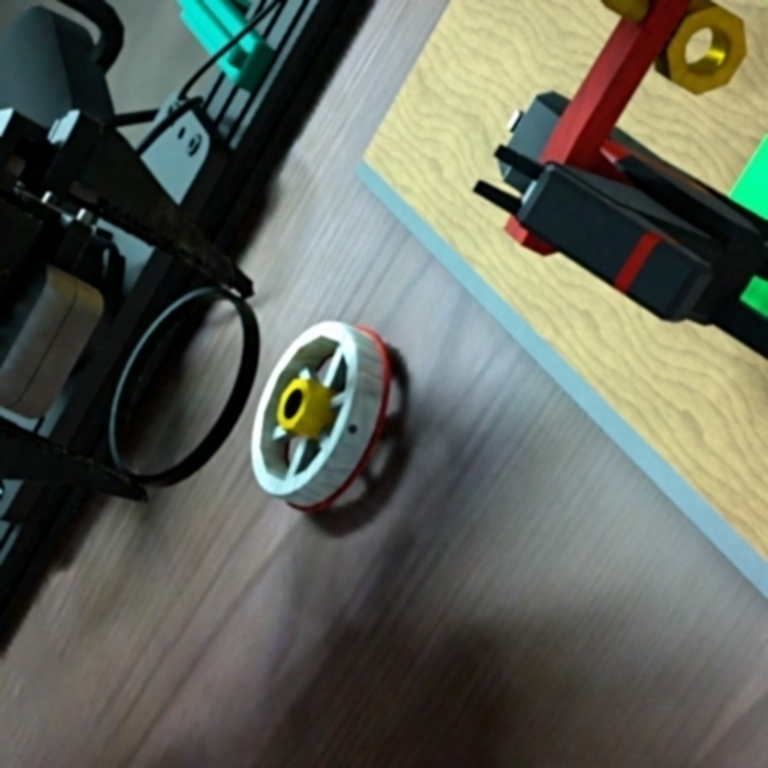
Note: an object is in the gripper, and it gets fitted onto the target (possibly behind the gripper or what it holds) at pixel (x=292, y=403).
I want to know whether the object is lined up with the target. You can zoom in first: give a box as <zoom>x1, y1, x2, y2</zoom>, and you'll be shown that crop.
<zoom>20, 190, 360, 530</zoom>
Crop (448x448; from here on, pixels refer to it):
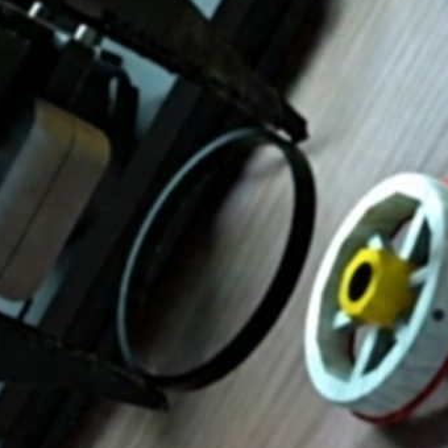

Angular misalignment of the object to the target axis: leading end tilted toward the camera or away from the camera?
away

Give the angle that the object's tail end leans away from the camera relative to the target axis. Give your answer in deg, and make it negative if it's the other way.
-6.4

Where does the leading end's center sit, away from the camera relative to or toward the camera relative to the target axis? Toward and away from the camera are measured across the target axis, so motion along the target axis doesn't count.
toward

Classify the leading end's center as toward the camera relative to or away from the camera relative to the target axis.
toward

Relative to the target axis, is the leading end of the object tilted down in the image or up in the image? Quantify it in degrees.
down, 5.3 deg
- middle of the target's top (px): [359, 281]
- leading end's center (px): [223, 263]
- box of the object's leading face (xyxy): [136, 136, 317, 392]
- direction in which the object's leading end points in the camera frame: [0.70, 0.39, 0.60]
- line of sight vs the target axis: 61.9 deg
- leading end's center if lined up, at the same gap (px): [232, 232]
